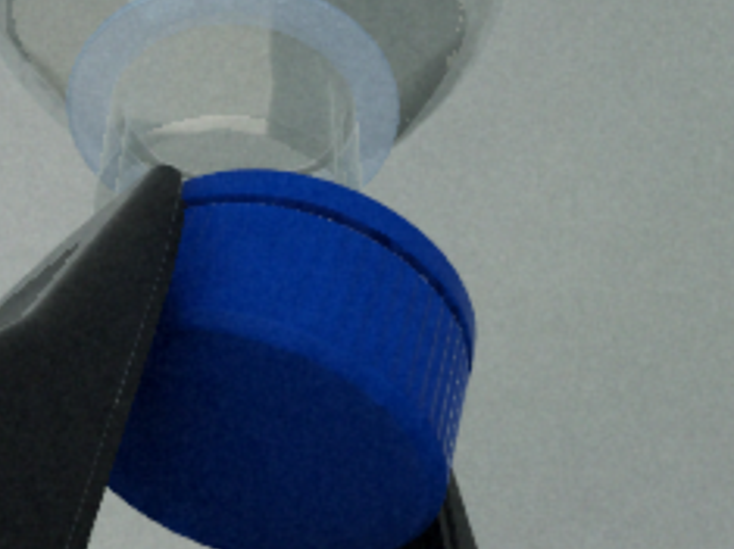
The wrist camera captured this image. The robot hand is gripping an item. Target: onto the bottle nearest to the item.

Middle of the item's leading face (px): (293, 309)
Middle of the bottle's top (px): (229, 216)
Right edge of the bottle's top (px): (365, 218)
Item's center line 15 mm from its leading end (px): (241, 457)
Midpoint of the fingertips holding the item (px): (265, 353)
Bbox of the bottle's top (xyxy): [95, 114, 365, 301]
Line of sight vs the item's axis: 49°
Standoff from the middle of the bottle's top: 9.6 mm
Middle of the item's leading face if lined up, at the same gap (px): (225, 301)
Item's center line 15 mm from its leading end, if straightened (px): (295, 471)
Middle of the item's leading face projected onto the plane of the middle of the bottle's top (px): (292, 224)
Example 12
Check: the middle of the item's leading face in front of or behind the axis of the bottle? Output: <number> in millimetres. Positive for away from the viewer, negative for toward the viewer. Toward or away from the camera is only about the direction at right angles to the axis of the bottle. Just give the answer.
0.9
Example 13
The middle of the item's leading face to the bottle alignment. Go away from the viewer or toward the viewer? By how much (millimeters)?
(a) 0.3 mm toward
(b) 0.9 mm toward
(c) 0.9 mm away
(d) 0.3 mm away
b
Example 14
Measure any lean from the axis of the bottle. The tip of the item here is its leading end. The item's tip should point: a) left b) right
a
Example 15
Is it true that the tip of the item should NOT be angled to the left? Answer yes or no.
no
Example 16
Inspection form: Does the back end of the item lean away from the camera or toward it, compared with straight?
The back end leans 4° toward the camera.
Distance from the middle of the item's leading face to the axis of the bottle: 5.6 mm
